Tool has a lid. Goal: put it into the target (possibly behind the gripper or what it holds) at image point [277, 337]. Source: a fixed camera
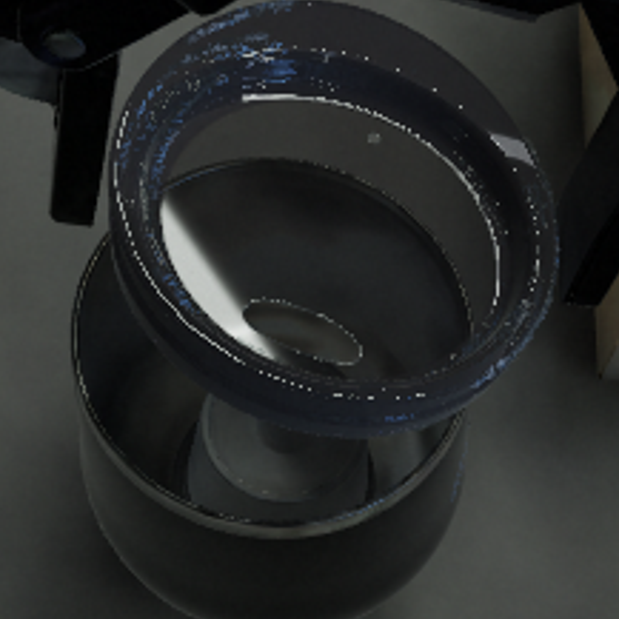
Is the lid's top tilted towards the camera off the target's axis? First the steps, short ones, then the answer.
Bottom at [327, 259]
10 mm back along its center line: [339, 225]
If it were straight, that would be at [329, 235]
The difference has a component of 10.8 px away from the camera
At about 5.35 px/mm, that's 10.8 / 5.35 = 2.0 mm
Its top leans asin(2.0 / 10) = 12° that way, so its bottom points towards the camera
Final answer: No

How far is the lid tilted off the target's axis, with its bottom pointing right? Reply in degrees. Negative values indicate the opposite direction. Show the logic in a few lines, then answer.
Bottom at [327, 259]
10 mm back along its center line: [339, 225]
If it were straight, that would be at [329, 235]
The difference has a component of 9.8 px right
At about 5.92 px/mm, that's 9.8 / 5.92 = 1.7 mm
Its top leans asin(1.7 / 10) = 10° that way, so its bottom points left
Final answer: -10

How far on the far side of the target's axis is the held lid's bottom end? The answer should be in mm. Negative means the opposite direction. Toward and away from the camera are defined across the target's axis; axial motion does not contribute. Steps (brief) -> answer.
Bottom at [327, 259], target at [277, 337]
Gap along the axis ≈ 41.5 mm
Pushed straight in, it lands at [320, 346]
Its miss has a component of 5.8 px towards the camera
Scale that way ≈ 4.69 px/mm
Offset = 5.8 / 4.69 = 1.2 mm
Final answer: -1.2
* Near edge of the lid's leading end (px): [328, 441]
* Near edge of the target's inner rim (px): [269, 522]
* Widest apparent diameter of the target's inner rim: 392 px
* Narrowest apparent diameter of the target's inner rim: 354 px
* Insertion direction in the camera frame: [-0.20, 0.24, 0.95]
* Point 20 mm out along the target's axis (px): [278, 297]
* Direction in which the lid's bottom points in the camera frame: [-0.36, 0.42, 0.83]
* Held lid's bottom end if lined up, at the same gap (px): [278, 249]
